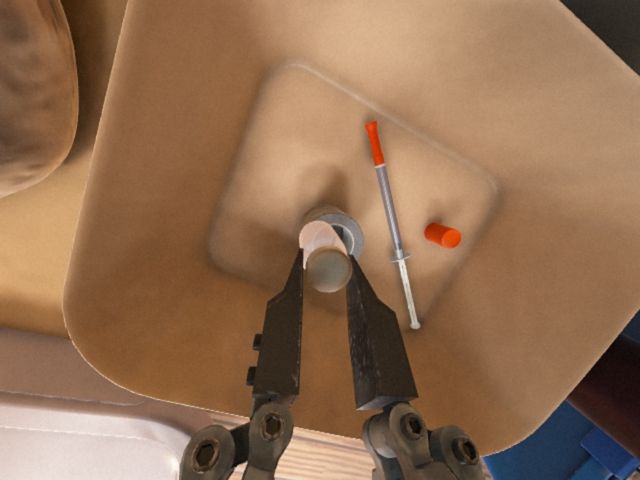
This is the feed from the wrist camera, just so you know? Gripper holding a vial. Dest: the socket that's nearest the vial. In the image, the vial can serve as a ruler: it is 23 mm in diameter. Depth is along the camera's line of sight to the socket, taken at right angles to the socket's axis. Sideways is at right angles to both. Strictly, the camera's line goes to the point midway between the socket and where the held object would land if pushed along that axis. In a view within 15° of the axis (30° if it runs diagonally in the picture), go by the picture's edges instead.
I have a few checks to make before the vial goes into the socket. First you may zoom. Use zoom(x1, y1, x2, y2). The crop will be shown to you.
zoom(250, 200, 360, 310)
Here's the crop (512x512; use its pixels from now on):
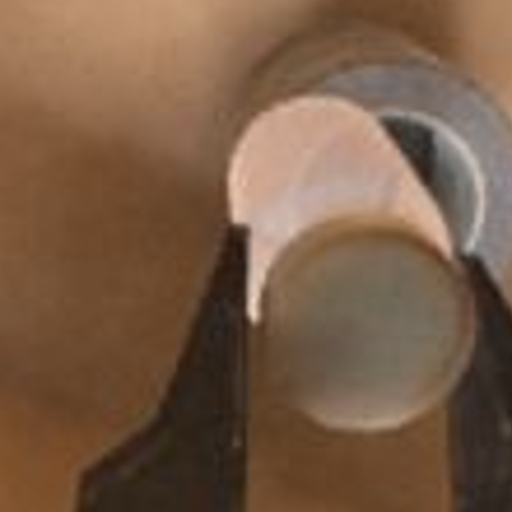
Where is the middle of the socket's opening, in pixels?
(387,207)
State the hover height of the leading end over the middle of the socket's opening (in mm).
1 mm
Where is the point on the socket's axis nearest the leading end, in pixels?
(388,210)
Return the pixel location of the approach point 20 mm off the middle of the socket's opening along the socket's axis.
(416,255)
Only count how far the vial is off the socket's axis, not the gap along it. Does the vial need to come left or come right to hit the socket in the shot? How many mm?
Right, 7 mm
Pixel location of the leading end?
(314,176)
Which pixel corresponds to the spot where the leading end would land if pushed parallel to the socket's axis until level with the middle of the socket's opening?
(312,173)
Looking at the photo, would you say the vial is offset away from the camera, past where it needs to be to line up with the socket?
No
